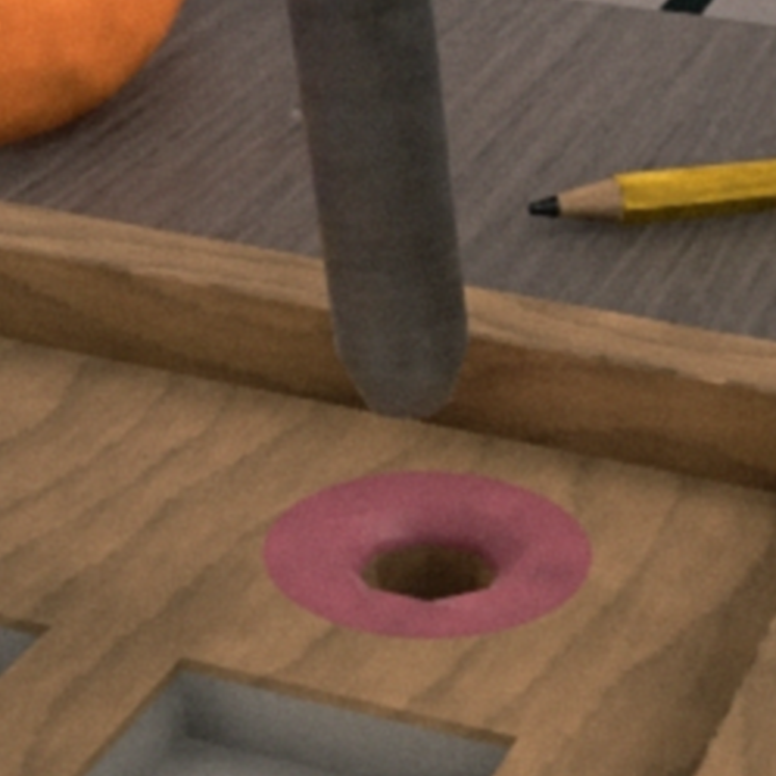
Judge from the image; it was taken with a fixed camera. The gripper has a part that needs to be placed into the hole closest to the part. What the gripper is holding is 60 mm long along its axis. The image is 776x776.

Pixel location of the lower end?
(410, 402)

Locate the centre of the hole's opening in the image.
(428, 549)

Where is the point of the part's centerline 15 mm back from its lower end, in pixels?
(381, 170)

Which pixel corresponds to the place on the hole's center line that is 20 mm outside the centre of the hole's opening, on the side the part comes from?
(432, 273)

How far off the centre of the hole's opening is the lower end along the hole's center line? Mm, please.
15 mm

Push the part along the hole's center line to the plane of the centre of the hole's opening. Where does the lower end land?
(408, 607)

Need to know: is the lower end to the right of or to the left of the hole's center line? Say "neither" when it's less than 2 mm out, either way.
neither

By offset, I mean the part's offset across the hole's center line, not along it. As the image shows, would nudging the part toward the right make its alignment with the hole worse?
No

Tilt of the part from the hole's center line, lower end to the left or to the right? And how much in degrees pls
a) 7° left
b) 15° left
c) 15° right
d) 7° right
d

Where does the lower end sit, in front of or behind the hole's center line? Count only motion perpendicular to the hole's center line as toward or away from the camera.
in front

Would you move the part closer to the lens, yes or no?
No

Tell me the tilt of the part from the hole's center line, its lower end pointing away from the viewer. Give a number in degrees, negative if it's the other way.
1
